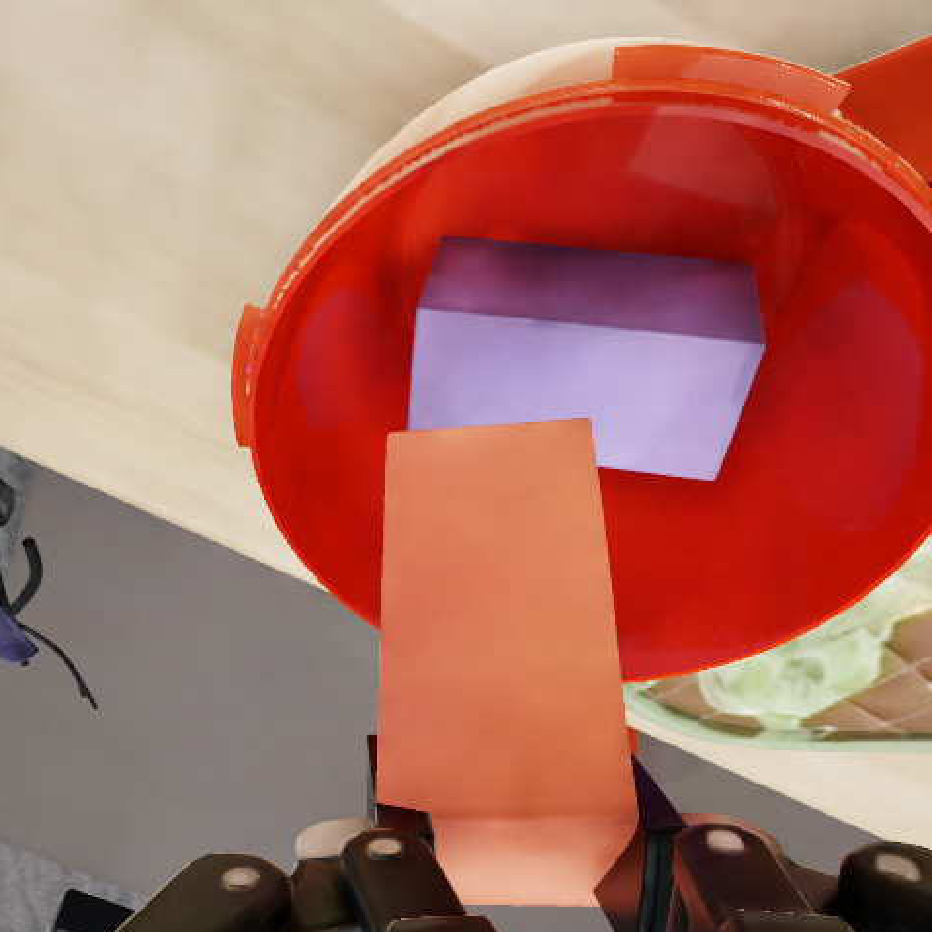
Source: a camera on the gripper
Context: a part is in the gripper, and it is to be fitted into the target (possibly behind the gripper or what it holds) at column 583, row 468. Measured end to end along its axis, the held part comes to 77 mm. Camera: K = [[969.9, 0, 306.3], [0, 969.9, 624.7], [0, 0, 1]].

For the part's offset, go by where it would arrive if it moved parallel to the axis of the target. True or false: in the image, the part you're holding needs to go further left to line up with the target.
False
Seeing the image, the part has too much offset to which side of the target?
The left
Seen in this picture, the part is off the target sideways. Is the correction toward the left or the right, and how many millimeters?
Toward the right, 18.1 mm
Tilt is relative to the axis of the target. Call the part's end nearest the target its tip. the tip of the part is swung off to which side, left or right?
left
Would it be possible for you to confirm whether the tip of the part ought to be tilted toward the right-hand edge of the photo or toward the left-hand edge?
It ought to be tilted toward the right-hand edge.
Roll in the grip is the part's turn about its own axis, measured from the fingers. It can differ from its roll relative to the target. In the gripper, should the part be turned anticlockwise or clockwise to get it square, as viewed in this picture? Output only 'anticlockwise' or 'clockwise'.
clockwise
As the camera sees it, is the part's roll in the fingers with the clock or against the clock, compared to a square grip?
against the clock
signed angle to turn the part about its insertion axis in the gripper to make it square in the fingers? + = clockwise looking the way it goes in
+9°
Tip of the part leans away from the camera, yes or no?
No
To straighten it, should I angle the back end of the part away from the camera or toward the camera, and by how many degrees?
Toward the camera, 8 degrees
